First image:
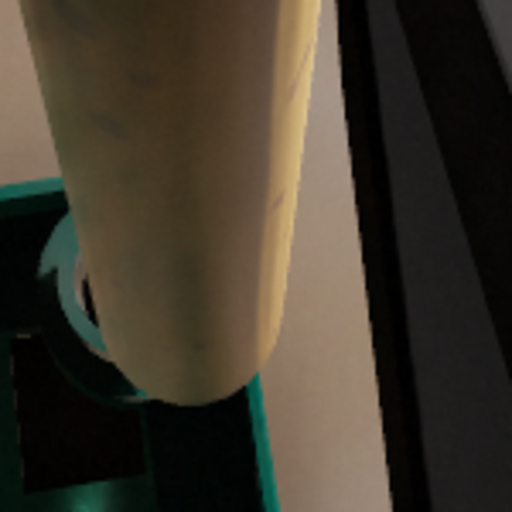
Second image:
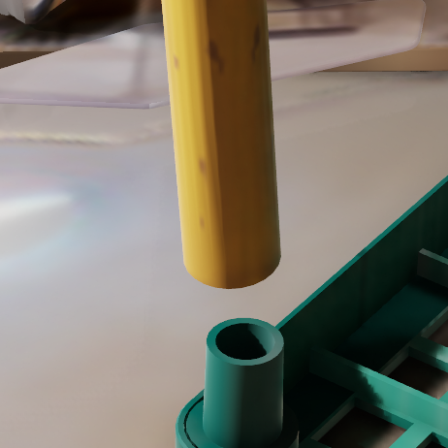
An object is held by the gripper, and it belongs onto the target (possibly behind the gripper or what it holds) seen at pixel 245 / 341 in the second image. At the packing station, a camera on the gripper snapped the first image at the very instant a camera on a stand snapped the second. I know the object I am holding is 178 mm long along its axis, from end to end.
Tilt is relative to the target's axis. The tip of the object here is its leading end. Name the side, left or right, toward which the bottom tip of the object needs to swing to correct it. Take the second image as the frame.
left
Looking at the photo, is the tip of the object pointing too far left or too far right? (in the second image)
It's pointing too far right.
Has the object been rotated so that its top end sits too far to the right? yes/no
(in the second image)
no
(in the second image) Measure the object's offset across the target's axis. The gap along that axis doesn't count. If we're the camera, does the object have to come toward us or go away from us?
toward us
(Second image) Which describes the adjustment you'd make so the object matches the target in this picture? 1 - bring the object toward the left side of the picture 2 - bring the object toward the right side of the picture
2
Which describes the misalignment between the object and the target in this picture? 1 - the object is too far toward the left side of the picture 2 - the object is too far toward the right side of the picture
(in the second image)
1
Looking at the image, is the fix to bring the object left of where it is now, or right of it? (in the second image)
The fix is to bring it right.
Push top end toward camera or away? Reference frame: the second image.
away
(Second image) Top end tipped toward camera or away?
toward
